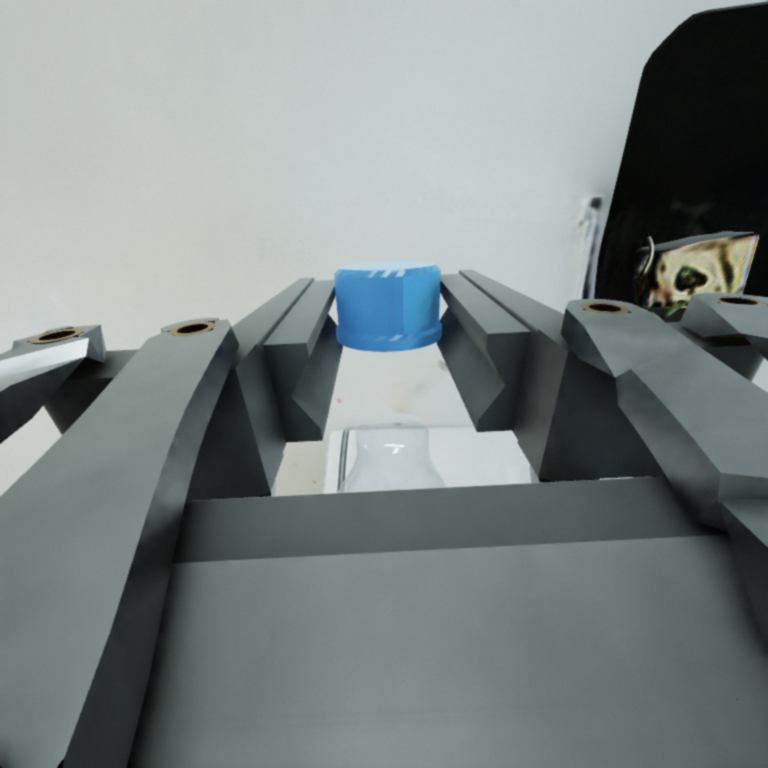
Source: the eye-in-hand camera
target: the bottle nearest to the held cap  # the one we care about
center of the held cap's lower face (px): (389, 335)
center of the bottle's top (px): (392, 430)
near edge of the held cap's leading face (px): (389, 352)
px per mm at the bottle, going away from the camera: 1.6
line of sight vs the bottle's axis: 57 degrees
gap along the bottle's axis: 33.9 mm
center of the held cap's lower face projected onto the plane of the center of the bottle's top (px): (392, 427)
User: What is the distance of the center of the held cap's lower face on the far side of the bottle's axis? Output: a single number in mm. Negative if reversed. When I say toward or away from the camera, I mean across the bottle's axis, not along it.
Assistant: 2.4
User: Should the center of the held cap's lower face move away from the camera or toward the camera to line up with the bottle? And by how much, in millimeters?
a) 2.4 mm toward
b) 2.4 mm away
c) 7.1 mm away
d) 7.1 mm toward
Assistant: a
